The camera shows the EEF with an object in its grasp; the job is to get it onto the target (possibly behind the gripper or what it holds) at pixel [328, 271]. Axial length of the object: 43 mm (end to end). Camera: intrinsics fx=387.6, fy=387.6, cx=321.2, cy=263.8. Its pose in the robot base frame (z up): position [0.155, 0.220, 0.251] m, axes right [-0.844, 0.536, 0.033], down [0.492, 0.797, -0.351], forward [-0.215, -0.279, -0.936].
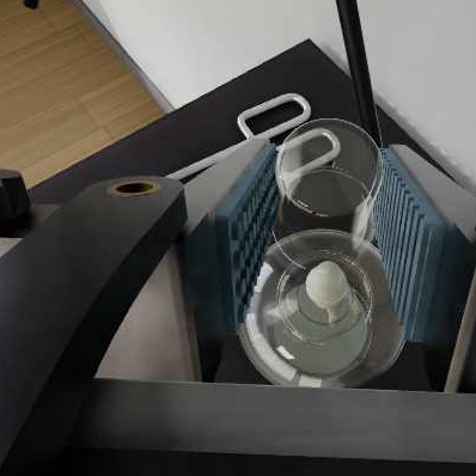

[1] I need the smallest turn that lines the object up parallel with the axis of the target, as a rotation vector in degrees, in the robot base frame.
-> [7, -6, 0]
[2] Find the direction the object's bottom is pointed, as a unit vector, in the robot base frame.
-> [-0.10, -0.13, -0.99]
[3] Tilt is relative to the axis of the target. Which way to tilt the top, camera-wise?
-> Away from the camera.
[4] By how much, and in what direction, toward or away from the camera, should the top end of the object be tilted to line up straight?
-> 9° away from the camera
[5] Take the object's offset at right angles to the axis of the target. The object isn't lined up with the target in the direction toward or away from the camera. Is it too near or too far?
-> Too far
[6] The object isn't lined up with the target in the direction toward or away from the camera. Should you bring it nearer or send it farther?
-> Nearer
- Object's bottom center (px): (325, 220)
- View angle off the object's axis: 18°
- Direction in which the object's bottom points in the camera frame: [-0.01, 0.19, 0.98]
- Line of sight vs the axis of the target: 20°
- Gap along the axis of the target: 31 mm
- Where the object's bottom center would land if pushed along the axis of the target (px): (322, 256)
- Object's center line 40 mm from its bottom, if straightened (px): (332, 140)
